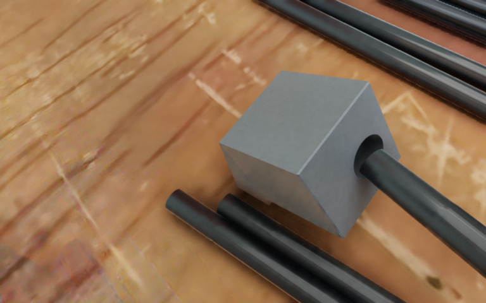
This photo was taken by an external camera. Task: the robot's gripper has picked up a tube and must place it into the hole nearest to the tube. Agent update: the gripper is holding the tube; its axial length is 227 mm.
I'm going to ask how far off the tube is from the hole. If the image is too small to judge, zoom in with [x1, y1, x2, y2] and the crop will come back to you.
[320, 90, 480, 250]
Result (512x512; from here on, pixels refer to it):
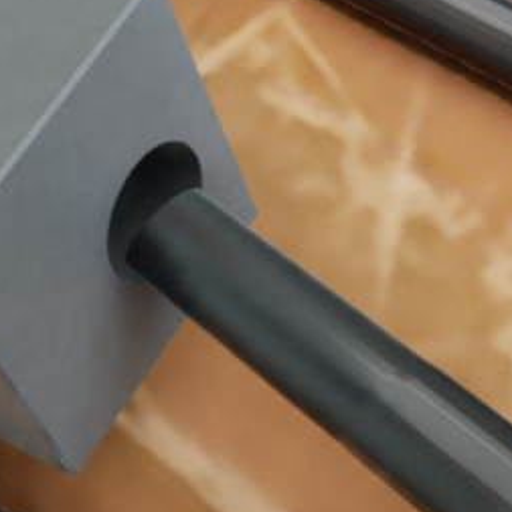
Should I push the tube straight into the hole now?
Not yet. Tilt the tube's rear end 20 deg toward the top of the picture and 10 deg toward the viewer, pivoting on its leading end. Then guide it straight in.
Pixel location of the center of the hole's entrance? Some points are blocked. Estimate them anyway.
[156, 213]
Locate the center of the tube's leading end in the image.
[163, 228]
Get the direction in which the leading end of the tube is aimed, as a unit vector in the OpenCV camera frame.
[-0.57, -0.59, 0.57]
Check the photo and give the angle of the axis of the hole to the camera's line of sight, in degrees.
58 deg
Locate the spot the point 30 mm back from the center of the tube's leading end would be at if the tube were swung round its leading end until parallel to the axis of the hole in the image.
[442, 316]
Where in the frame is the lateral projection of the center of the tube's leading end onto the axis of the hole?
[172, 218]
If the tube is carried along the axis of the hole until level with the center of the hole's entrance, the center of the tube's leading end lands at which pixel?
[146, 223]
